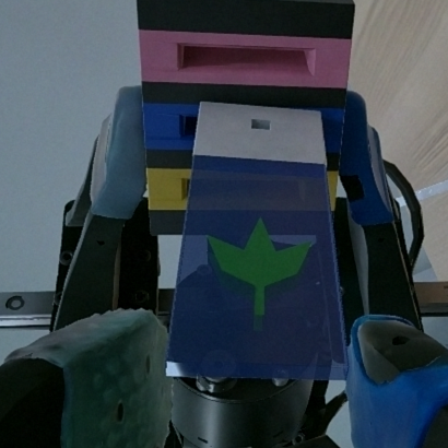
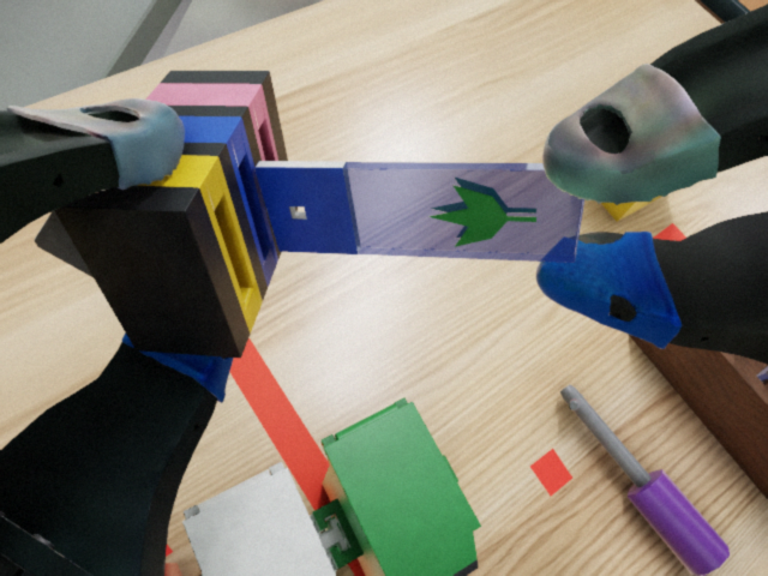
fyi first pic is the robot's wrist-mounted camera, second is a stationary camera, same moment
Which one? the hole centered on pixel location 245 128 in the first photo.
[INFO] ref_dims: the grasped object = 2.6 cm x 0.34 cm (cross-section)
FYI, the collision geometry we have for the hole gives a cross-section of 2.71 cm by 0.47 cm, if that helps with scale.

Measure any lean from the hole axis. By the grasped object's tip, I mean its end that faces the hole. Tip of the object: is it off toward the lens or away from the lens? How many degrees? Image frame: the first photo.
Toward the lens, 3°

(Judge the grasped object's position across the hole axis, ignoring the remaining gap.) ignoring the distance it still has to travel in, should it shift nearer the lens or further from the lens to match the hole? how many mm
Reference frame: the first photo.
further from the lens, 4.3 mm

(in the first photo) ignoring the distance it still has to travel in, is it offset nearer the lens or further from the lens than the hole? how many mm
nearer the lens, 4.3 mm

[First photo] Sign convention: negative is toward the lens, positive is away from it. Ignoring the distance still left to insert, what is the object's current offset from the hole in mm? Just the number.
-4.3

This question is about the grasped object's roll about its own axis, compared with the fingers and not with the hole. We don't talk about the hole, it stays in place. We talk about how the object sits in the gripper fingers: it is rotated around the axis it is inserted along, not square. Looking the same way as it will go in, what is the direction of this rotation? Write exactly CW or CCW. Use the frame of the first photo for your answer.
CW

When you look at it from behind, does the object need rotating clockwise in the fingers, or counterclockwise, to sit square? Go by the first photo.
counterclockwise

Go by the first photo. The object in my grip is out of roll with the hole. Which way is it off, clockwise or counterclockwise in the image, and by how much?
Clockwise, by 2°.

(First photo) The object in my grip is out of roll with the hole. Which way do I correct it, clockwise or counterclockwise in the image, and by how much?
Counterclockwise, by 2°.

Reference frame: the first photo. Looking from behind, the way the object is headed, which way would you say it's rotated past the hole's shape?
Clockwise.

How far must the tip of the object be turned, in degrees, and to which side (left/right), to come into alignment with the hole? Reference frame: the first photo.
3 degrees, left

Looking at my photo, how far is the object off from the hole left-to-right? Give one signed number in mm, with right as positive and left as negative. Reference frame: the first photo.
+3.6 mm

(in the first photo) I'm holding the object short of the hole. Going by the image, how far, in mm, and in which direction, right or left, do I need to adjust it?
3.6 mm, left

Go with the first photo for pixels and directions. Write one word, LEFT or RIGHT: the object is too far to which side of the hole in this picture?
RIGHT
